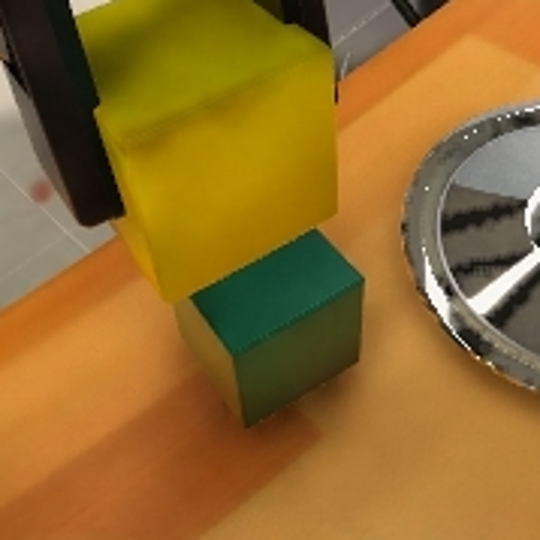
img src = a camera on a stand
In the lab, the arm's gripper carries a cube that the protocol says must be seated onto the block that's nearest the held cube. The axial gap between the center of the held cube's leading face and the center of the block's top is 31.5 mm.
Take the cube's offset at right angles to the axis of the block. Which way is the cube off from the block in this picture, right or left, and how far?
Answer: Left, 7.8 mm

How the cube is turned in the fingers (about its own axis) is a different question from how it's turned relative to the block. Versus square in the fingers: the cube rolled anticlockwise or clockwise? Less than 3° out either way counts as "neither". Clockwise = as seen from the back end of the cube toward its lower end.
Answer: neither

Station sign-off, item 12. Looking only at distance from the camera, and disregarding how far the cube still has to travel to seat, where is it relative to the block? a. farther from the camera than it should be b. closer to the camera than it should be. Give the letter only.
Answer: b

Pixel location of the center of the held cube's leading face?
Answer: (203, 198)

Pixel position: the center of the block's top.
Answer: (259, 265)

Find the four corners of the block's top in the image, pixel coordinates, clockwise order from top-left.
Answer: (155, 250), (280, 187), (369, 278), (232, 357)

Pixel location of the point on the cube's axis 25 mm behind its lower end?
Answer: (177, 63)

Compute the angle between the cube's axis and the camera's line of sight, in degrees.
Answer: 46°

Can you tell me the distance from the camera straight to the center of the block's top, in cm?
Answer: 14.8 cm

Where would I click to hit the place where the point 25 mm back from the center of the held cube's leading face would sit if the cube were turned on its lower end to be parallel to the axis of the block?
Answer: (179, 65)
